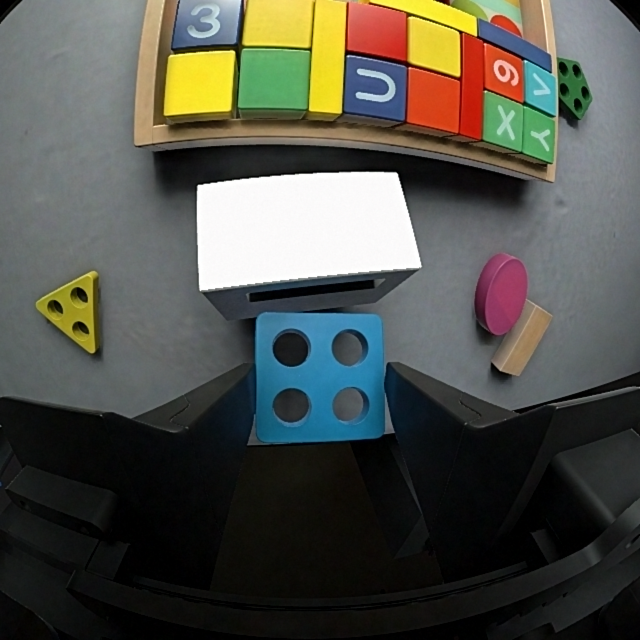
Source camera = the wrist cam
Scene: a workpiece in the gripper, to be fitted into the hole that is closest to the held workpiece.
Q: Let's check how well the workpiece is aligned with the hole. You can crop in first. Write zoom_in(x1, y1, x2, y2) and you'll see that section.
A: zoom_in(220, 230, 480, 490)
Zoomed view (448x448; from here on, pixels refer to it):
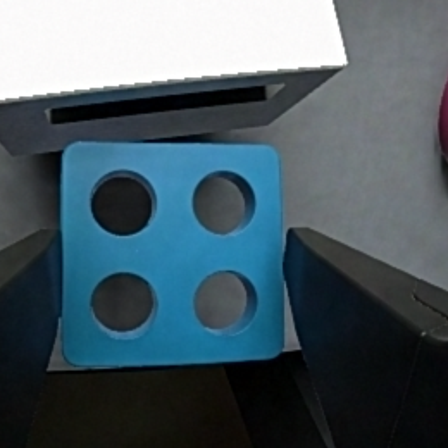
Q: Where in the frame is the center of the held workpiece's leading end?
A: [171, 146]
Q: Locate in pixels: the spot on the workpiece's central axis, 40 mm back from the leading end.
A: [173, 341]
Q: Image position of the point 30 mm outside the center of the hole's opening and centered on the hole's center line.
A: [186, 247]
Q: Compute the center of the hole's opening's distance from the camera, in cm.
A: 11.6 cm
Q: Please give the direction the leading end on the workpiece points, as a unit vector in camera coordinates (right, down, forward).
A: [-0.01, -0.98, 0.18]
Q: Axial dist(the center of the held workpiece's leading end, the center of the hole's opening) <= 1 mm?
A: No
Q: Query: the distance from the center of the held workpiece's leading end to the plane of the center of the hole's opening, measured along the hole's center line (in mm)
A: 9 mm
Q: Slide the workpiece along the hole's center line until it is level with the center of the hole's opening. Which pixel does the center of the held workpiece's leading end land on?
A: [164, 104]
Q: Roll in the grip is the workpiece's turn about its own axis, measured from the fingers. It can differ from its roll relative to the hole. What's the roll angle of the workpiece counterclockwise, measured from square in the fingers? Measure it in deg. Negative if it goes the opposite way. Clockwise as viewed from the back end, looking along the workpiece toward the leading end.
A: -6
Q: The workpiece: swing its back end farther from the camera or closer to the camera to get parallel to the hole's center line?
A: Farther
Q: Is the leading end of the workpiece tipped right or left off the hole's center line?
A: Right
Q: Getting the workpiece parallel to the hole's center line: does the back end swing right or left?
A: Right
